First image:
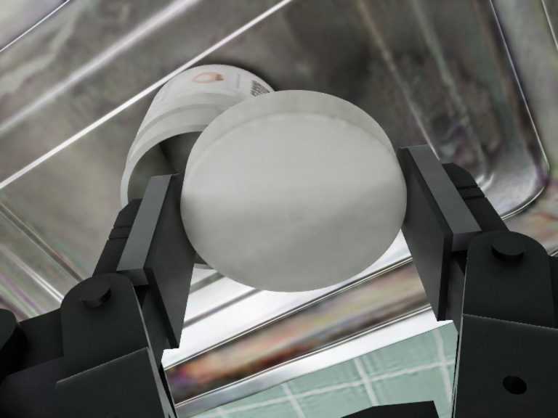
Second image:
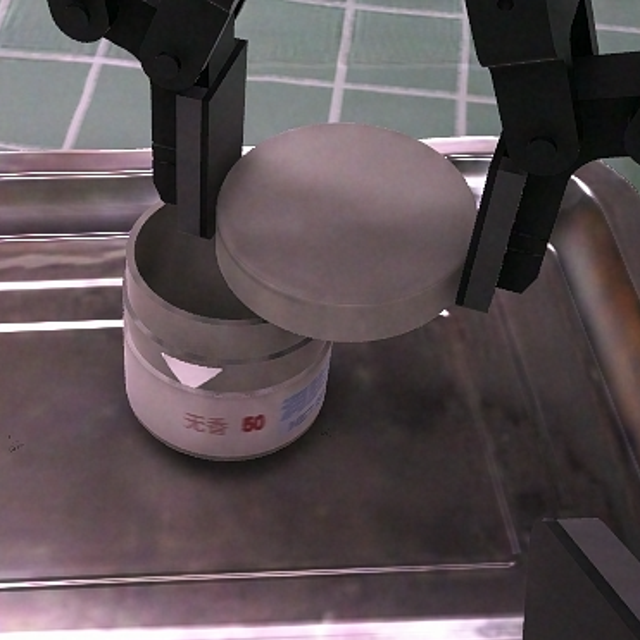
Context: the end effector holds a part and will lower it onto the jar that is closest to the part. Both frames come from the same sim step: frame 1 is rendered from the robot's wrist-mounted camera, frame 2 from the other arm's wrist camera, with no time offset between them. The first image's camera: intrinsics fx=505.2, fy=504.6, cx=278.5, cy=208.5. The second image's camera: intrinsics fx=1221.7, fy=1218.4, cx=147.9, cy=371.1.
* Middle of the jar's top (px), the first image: (207, 203)
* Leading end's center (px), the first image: (291, 187)
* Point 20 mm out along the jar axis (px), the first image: (200, 250)
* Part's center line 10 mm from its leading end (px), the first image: (293, 212)
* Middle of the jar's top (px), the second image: (231, 250)
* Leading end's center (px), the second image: (341, 245)
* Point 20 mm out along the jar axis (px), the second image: (235, 178)
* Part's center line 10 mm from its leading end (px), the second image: (345, 212)
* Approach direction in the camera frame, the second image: [0.01, 0.67, 0.74]
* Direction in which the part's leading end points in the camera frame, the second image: [0.04, 0.61, 0.79]
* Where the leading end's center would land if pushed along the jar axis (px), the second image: (339, 262)
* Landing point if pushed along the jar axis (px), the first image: (290, 178)

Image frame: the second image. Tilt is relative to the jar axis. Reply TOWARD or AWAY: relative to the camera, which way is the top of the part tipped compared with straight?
TOWARD

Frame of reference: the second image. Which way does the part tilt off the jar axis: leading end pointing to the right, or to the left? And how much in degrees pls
Right, 1°

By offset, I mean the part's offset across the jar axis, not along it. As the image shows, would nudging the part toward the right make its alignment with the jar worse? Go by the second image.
Yes

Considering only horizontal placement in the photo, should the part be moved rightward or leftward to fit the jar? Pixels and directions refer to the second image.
It should be moved leftward.
